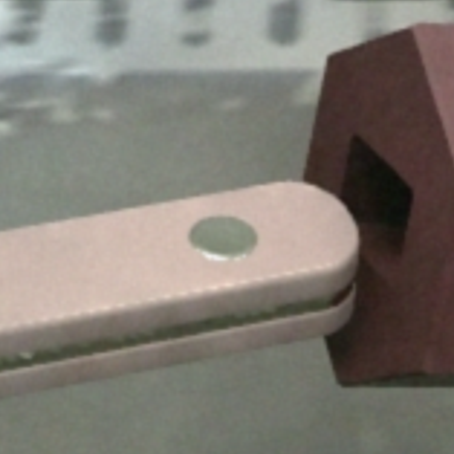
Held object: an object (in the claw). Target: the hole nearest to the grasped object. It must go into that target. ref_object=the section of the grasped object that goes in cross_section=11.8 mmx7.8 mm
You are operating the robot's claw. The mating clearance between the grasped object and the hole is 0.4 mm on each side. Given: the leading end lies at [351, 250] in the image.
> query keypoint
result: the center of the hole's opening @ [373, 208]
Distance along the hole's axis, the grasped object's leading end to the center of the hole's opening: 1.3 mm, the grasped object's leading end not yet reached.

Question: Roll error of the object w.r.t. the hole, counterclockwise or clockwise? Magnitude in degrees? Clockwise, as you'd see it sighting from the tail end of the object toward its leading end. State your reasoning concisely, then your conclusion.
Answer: Across its leading end, its midline runs from [346, 285] to [355, 213]
Matched to the hole, that would run from [351, 291] to [350, 207]
So it's rolled about 15° clockwise
Answer: clockwise, 15°

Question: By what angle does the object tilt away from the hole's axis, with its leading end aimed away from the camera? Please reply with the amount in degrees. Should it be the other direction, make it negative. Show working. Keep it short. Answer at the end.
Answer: If it were straight, the object would be seen about 65° from end-on
It's seen about 71° from end-on
Its tail end leans 71 - 65 = 6° away from the camera, so its leading end points towards the camera
Answer: -6

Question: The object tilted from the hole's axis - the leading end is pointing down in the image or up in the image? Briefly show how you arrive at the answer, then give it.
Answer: Leading end at [351, 250]
20 mm back along its center line: [118, 291]
If it were straight, that would be at [123, 246]
The difference has a component of 45.8 px down in the image
At about 12.54 px/mm, that's 45.8 / 12.54 = 3.7 mm
Its tail end leans asin(3.7 / 20) = 11° that way, so its leading end points up in the image
Answer: up

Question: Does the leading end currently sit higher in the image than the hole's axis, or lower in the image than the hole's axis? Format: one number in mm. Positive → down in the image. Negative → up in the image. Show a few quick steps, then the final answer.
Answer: Leading end at [351, 250], hole at [373, 208]
Gap along the axis ≈ 1.3 mm
Pushed straight in, it lands at [365, 250]
Its miss has a component of 41.8 px down in the image
Scale that way ≈ 12.22 px/mm
Offset = 41.8 / 12.22 = 3.4 mm
Answer: 3.4

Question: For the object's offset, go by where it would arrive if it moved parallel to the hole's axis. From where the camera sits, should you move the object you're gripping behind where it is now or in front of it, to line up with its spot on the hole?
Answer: In front
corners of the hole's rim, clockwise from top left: [353, 129], [414, 190], [393, 289], [333, 226]
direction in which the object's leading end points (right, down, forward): [0.93, -0.17, 0.33]
